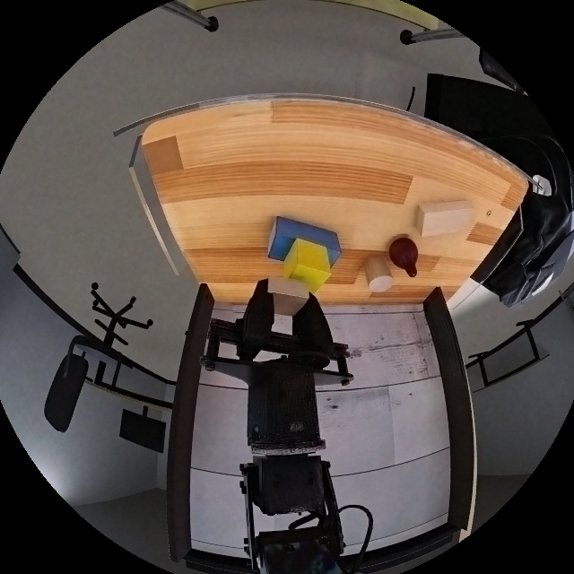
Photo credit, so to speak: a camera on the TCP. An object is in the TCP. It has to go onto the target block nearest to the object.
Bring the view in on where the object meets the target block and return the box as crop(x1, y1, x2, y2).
crop(200, 210, 360, 370)
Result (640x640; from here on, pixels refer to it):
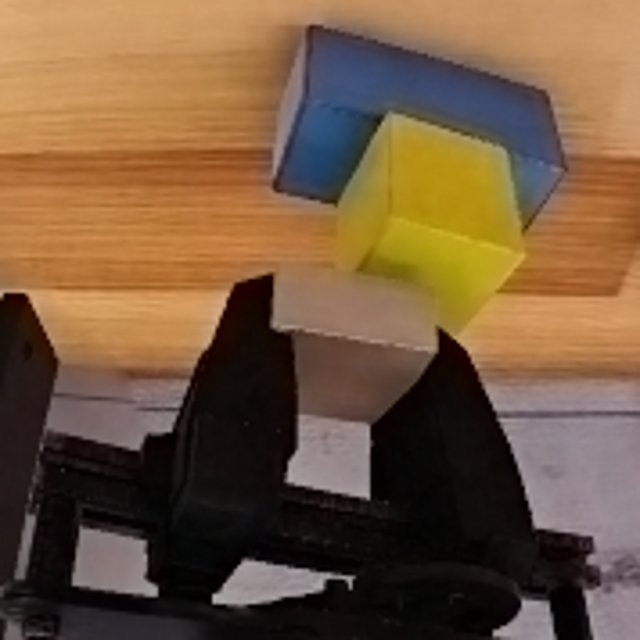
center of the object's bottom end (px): (338, 316)
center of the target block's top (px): (427, 283)
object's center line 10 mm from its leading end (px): (337, 360)
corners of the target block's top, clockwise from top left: (389, 216), (529, 255), (458, 339), (331, 309)
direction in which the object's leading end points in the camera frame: [0.02, -0.81, 0.58]
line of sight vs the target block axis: 52 degrees
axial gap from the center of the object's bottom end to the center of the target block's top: 4.5 mm
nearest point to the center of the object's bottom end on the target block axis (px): (428, 301)
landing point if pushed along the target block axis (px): (339, 298)
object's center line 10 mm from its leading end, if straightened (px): (337, 359)
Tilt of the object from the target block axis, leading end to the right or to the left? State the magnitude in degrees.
right, 1 degree
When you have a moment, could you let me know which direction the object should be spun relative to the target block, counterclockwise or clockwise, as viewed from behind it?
Clockwise
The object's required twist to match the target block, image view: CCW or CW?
CW
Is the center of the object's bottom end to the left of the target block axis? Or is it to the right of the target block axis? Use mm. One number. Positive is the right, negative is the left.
-17.2
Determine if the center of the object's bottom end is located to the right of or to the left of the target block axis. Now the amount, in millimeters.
left, 17.2 mm
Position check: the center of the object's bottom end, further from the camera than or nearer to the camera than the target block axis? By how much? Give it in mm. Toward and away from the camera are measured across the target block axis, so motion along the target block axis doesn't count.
further, 4.5 mm
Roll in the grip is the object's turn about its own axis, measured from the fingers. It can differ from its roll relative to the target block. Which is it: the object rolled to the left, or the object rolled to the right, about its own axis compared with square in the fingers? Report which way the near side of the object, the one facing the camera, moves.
left
